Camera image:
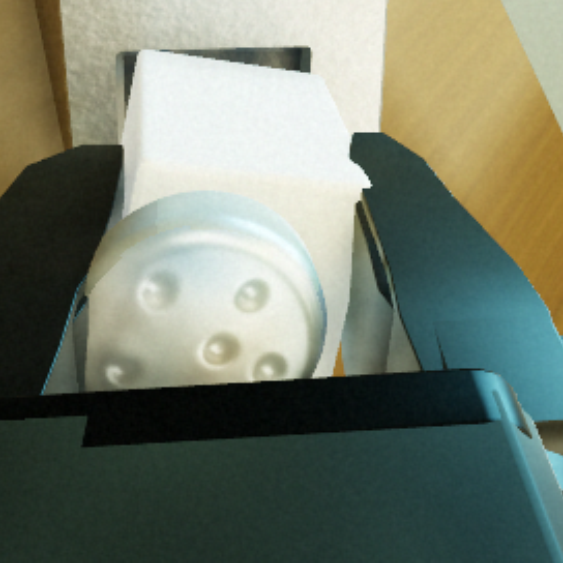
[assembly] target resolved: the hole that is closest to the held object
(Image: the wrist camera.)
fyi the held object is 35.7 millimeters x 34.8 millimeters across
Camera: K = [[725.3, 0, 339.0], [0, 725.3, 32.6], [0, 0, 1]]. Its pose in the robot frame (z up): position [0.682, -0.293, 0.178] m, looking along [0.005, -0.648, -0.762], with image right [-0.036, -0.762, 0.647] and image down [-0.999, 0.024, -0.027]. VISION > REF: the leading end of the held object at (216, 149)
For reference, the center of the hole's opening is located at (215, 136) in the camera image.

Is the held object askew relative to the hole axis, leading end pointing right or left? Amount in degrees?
left, 1 degree

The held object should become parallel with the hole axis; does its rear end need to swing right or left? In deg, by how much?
left, 1 degree

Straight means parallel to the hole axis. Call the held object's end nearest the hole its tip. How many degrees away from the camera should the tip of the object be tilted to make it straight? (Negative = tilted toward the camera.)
-9°

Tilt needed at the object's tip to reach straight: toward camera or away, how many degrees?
Toward, 9°

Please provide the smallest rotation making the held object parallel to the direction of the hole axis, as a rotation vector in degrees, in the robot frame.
[-1, -8, 4]

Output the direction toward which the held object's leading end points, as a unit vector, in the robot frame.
[0.17, -0.48, -0.86]

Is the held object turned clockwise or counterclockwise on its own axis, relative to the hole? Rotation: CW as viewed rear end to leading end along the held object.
clockwise

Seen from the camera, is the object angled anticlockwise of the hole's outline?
No

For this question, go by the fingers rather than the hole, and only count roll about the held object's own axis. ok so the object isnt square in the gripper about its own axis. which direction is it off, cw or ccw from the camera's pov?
cw

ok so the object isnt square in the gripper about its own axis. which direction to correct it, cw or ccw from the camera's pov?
ccw

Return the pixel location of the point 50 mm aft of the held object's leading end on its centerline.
(228, 274)

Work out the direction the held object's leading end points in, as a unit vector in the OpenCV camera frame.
[-0.20, -0.15, 0.97]

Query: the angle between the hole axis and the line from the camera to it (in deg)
26 degrees

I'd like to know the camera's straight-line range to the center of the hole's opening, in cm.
14.7 cm

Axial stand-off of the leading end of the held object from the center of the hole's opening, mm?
6 mm

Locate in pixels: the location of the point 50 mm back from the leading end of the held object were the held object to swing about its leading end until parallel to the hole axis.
(225, 332)

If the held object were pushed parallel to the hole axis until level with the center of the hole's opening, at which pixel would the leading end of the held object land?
(215, 135)
